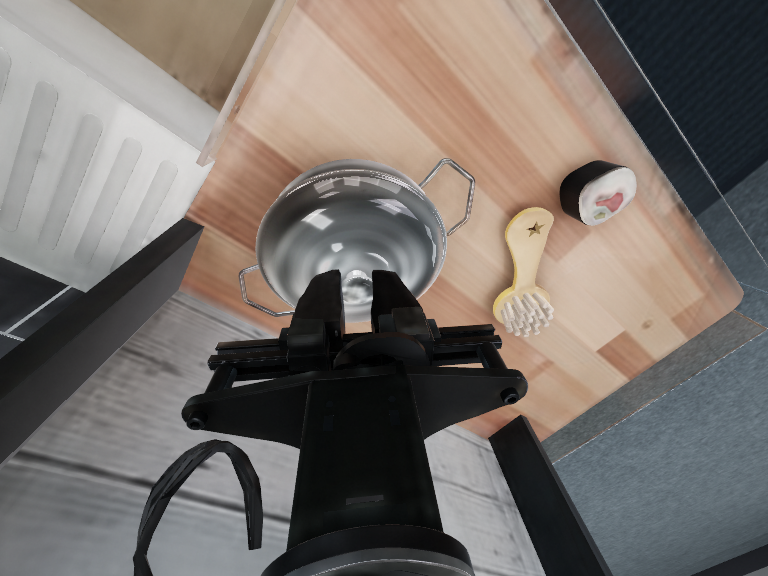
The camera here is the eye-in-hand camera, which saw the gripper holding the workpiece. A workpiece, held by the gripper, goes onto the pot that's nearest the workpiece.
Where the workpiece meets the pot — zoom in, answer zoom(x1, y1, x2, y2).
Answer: zoom(210, 40, 580, 410)
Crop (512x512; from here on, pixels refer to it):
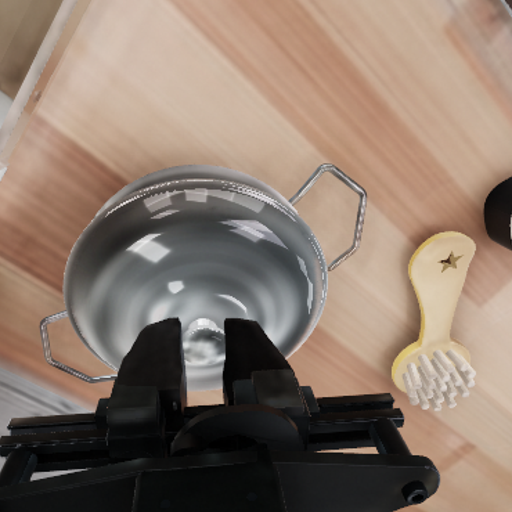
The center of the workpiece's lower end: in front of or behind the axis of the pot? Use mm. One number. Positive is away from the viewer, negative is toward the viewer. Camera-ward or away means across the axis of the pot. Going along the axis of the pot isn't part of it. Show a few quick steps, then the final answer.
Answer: Leading end at [200, 304], pot at [201, 293]
Gap along the axis ≈ 16.7 mm
Pushed straight on, it lands at [199, 284]
Its miss has a component of 8.8 px toward the viewer
Scale that way ≈ 2.35 px/mm
Offset = 8.8 / 2.35 = 3.7 mm
Answer: -3.7
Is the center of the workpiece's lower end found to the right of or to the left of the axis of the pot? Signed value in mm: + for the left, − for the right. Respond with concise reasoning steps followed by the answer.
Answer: Leading end at [200, 304], pot at [201, 293]
Gap along the axis ≈ 16.7 mm
Pushed straight on, it lands at [199, 284]
Its miss has a component of 1.7 px to the left
Scale that way ≈ 2.57 px/mm
Offset = 1.7 / 2.57 = 0.7 mm
Answer: 0.7
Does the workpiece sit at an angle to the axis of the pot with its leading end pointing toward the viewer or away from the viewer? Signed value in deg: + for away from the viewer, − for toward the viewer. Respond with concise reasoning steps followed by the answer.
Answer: If it were straight, the workpiece would be seen about 26° from end-on
It's seen about 39° from end-on
Its back end leans 39 - 26 = 13° away from the viewer, so its leading end points toward the viewer
Answer: -13
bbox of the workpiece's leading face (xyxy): [63, 177, 327, 388]
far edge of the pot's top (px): [210, 390]
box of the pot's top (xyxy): [74, 165, 319, 390]
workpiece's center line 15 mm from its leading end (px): [203, 332]
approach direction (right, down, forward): [-0.11, -0.52, 0.85]
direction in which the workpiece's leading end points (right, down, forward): [-0.13, -0.69, 0.71]
